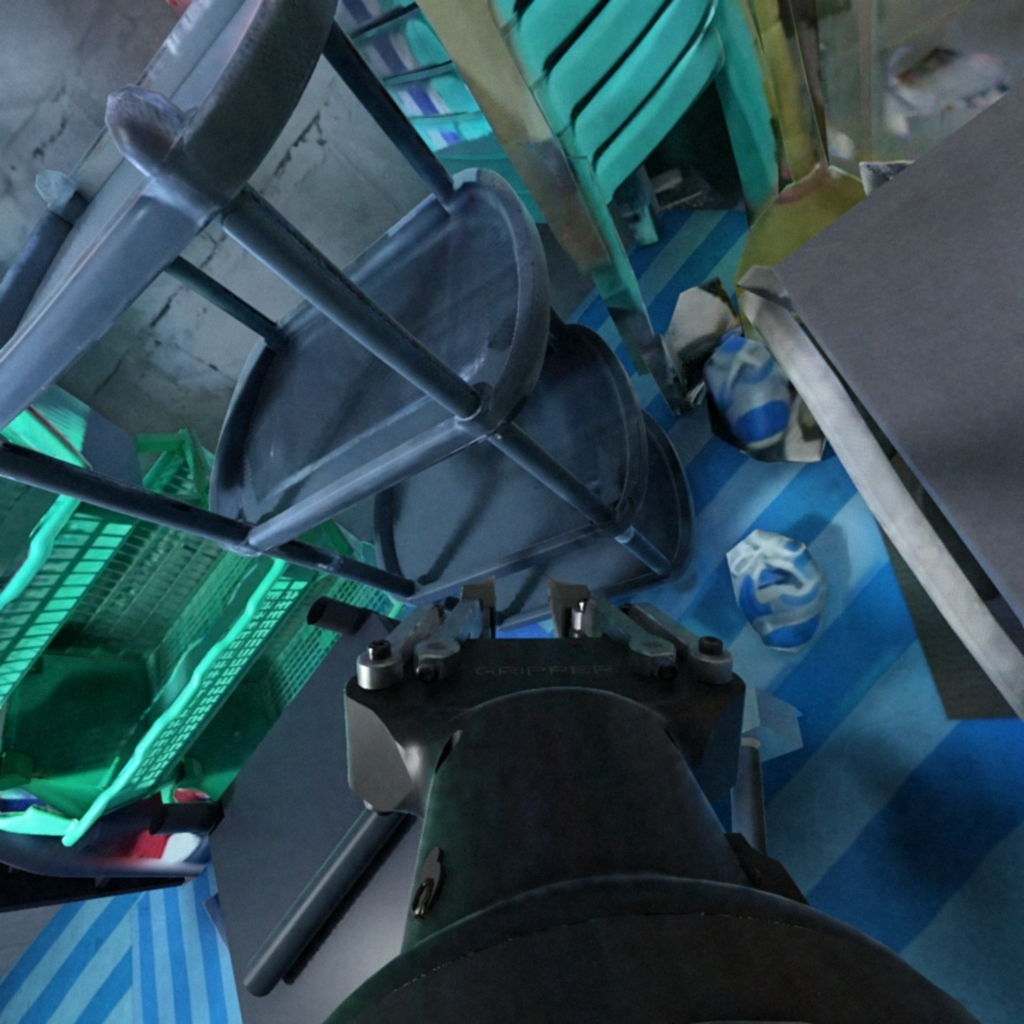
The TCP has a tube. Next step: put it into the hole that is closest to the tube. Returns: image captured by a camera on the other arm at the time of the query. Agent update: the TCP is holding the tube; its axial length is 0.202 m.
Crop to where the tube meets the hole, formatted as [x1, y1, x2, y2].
[670, 710, 840, 880]
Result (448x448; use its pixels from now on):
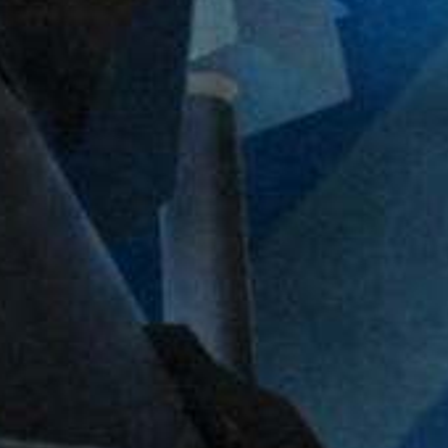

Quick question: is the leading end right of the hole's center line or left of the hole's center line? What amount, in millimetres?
0.8 mm left

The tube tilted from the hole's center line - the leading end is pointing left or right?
right

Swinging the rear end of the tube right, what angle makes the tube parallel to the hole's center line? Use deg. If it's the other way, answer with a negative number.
+4

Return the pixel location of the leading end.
(196, 113)

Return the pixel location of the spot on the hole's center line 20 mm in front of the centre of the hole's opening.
(202, 143)

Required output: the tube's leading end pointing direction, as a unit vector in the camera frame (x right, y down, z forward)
[0.30, -0.60, 0.75]

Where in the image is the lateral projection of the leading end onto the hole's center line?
(198, 113)

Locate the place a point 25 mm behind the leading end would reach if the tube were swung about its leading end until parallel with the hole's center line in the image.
(205, 179)

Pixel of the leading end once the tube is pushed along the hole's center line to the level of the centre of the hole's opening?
(193, 92)
